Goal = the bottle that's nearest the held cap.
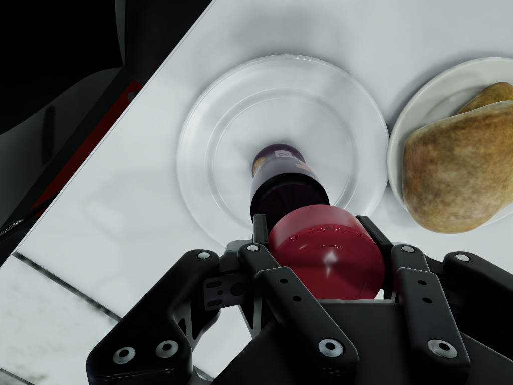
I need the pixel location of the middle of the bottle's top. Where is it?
[292, 218]
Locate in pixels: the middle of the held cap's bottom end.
[316, 251]
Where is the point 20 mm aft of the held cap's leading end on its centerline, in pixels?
[324, 276]
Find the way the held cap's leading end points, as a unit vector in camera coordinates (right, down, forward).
[0.00, -0.36, 0.93]
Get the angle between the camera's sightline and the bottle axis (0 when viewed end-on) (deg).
25°
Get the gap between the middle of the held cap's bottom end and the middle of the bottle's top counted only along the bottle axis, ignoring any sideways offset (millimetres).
33.9 mm
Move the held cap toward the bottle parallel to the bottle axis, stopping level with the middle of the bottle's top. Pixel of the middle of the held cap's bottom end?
[305, 221]
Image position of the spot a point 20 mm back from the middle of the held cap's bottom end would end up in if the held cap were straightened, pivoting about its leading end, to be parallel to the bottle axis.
[325, 275]
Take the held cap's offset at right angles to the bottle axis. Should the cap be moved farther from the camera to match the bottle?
No
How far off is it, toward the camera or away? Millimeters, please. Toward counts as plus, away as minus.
-4.2 mm
